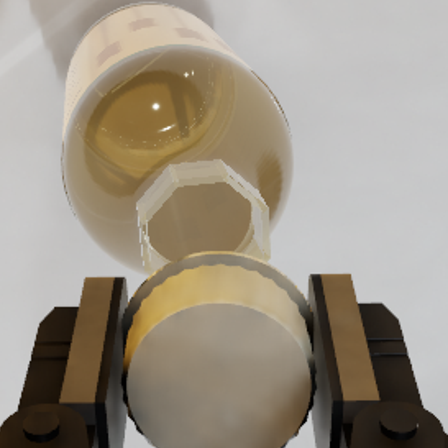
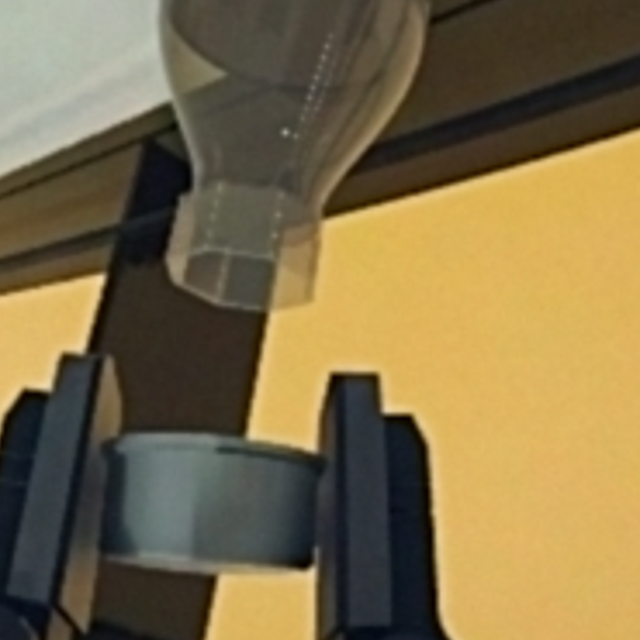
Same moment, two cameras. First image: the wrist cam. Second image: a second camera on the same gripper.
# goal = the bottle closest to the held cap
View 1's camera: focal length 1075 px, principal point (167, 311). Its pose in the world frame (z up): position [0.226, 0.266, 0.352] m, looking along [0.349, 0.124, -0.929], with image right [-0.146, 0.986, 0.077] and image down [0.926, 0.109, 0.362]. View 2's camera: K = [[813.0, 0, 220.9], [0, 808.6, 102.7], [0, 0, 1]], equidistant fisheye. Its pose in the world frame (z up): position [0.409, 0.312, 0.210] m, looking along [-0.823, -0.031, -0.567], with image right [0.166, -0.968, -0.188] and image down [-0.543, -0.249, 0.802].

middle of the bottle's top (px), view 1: (205, 239)
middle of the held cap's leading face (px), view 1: (217, 345)
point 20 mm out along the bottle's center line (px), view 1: (218, 273)
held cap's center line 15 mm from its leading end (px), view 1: (218, 385)
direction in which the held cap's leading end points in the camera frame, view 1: [0.04, -0.38, 0.92]
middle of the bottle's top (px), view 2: (241, 281)
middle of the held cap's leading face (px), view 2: (213, 459)
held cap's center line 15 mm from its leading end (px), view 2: (205, 560)
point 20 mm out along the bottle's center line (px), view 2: (218, 394)
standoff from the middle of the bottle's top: 32.1 mm
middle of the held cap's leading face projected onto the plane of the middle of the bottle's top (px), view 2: (252, 263)
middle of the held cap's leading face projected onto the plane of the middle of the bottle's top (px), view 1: (197, 280)
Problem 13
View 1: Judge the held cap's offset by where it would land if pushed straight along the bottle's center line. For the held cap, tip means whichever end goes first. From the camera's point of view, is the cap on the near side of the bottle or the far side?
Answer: The far side.
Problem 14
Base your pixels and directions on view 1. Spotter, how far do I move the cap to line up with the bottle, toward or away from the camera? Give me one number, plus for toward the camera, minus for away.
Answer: +7.4 mm
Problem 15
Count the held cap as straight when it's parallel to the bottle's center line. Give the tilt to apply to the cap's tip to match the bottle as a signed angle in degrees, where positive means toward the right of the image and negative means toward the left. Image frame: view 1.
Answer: -6.6°
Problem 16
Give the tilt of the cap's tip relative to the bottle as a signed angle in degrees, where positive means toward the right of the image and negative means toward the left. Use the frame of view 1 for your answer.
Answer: +6.6°
